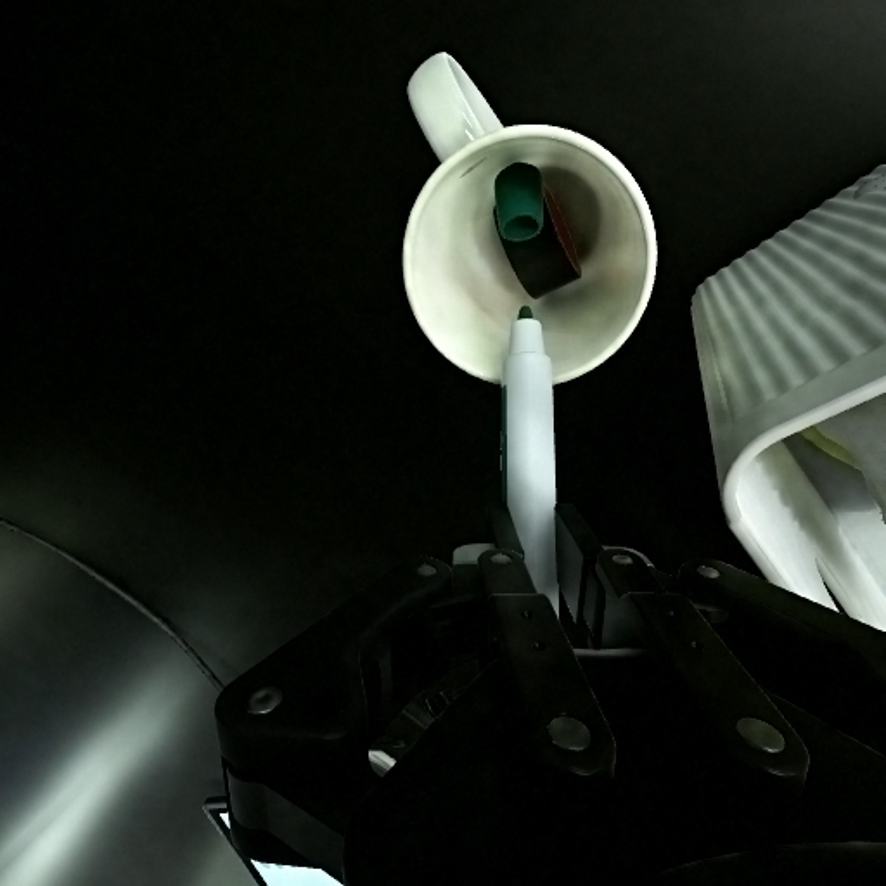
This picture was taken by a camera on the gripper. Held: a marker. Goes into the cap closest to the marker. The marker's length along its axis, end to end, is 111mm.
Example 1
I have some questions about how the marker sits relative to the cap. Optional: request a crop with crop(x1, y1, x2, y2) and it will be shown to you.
crop(410, 160, 660, 410)
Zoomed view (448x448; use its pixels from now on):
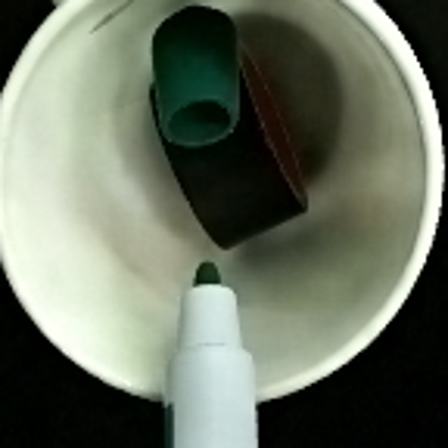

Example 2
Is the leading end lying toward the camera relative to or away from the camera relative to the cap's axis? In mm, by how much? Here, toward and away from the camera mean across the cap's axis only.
Toward, 0.8 mm

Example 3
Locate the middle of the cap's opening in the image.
[199, 123]

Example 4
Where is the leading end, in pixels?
[206, 264]

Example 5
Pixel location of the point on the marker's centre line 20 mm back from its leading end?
[208, 355]

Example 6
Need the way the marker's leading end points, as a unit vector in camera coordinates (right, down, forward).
[0.02, -0.98, 0.22]

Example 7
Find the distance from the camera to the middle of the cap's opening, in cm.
21.5 cm

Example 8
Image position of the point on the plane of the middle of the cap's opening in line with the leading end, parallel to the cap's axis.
[202, 120]

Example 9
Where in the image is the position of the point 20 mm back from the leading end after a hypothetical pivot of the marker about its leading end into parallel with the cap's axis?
[209, 353]
